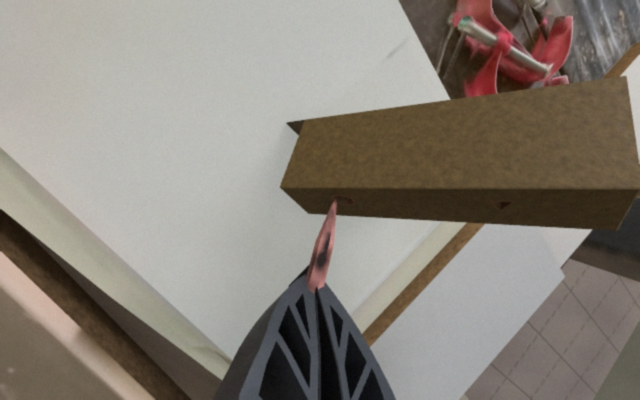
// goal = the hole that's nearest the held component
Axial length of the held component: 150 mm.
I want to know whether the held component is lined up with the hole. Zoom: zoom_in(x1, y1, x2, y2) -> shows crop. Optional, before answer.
zoom_in(290, 150, 390, 250)
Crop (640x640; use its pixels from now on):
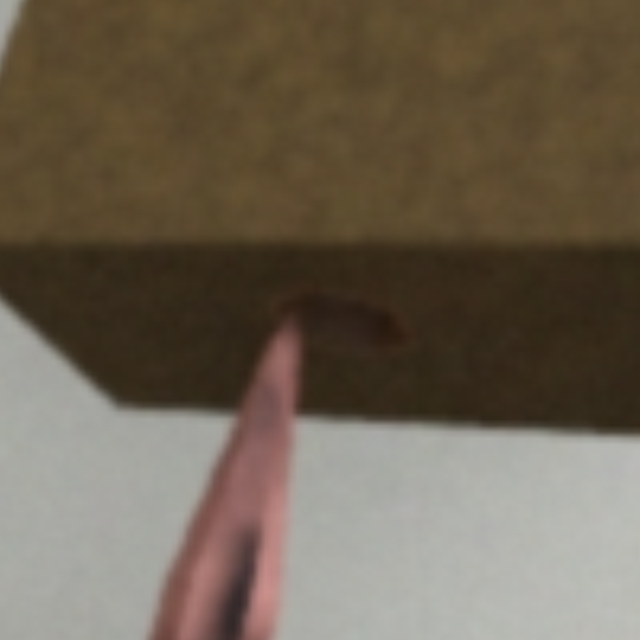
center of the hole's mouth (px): (342, 322)
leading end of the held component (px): (294, 307)
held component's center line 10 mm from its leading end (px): (259, 447)
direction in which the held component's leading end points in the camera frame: [0.24, -0.88, 0.41]
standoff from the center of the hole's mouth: 2 mm
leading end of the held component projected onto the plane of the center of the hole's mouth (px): (301, 283)
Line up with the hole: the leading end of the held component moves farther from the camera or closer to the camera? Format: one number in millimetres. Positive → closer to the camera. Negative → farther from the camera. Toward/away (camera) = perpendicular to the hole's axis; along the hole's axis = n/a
-4
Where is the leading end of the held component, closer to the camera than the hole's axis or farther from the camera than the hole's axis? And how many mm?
4 mm closer
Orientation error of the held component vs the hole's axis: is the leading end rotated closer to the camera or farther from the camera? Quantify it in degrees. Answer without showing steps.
1° farther
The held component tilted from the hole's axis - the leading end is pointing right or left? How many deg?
2° left
